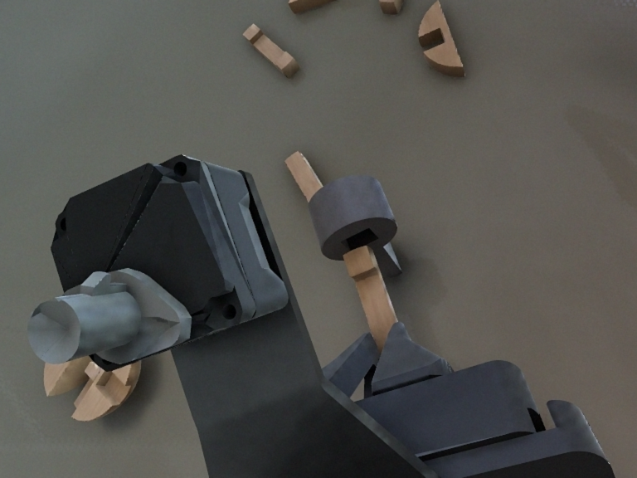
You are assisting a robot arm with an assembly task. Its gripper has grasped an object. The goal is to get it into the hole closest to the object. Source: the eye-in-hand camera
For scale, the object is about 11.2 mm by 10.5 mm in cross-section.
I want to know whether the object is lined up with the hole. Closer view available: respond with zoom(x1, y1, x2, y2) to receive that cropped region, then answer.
zoom(290, 200, 420, 330)
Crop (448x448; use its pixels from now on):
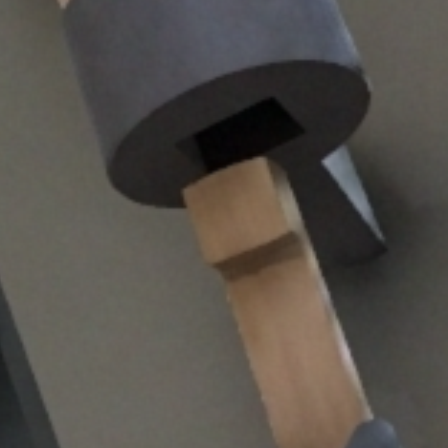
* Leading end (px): [230, 172]
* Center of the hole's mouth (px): [240, 138]
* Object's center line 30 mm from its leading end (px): [309, 397]
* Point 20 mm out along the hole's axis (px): [293, 279]
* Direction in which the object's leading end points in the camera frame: [-0.28, -0.89, 0.36]
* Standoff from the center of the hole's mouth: 2.0 mm
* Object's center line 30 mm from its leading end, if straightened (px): [310, 388]
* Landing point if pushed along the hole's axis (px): [225, 158]

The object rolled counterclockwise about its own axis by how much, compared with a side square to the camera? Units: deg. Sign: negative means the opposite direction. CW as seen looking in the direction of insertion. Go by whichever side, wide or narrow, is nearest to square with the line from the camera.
+12

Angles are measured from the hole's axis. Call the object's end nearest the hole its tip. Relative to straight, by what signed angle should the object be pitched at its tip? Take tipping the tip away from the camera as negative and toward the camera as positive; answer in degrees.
-7°

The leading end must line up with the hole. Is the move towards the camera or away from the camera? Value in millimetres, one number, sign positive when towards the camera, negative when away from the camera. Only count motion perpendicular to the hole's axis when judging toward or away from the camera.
+3.9

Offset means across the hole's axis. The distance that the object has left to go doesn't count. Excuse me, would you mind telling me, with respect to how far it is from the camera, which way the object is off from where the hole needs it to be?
Too far from the camera
